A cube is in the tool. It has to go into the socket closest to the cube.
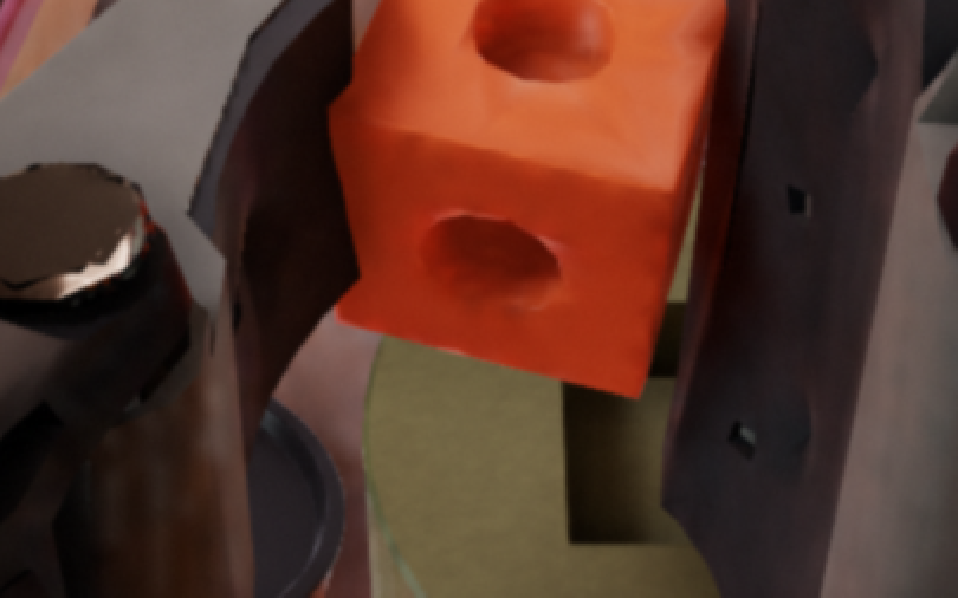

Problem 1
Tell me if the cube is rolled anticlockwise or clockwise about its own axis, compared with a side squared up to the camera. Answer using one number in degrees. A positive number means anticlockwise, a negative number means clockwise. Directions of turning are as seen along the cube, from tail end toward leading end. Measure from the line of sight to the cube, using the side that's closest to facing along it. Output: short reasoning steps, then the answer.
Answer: Across its leading end, its midline runs from [382, 207] to [673, 279]
Square to the camera, that would run from [376, 230] to [676, 256]
So it's rolled about 11° clockwise
So: -11

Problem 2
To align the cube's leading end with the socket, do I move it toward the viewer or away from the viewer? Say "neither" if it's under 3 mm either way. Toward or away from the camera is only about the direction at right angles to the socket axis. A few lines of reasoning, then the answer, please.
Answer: Leading end at [526, 243], socket at [702, 416]
Gap along the axis ≈ 35.7 mm
Pushed straight in, it lands at [513, 520]
Its miss has a component of 128.9 px toward the viewer
Scale that way ≈ 10.74 px/mm
Offset = 128.9 / 10.74 = 12.0 mm
So: Away

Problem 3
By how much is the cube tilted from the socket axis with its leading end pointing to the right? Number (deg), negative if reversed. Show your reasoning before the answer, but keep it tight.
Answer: Leading end at [526, 243]
10 mm back along its center line: [535, 141]
If it were straight, that would be at [531, 142]
The difference has a component of 3.7 px to the right
At about 16.21 px/mm, that's 3.7 / 16.21 = 0.2 mm
Its tail end leans asin(0.2 / 10) = 1° that way, so its leading end points to the left
So: -1

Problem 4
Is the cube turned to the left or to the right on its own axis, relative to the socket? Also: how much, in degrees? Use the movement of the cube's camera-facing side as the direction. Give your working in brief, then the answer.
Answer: Across its leading end, its midline runs from [382, 207] to [673, 279]
Matched to the socket, that would run from [375, 240] to [676, 245]
So it's rolled about 16° to the left
So: Left, 16°

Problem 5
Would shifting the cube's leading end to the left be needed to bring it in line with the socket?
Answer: No
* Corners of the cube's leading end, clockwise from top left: [427, 103], [703, 169], [640, 404], [332, 324]
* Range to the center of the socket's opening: 15.4 cm
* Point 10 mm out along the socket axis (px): [715, 347]
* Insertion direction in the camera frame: [-0.03, 0.70, 0.71]
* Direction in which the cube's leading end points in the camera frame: [-0.06, 0.71, 0.70]
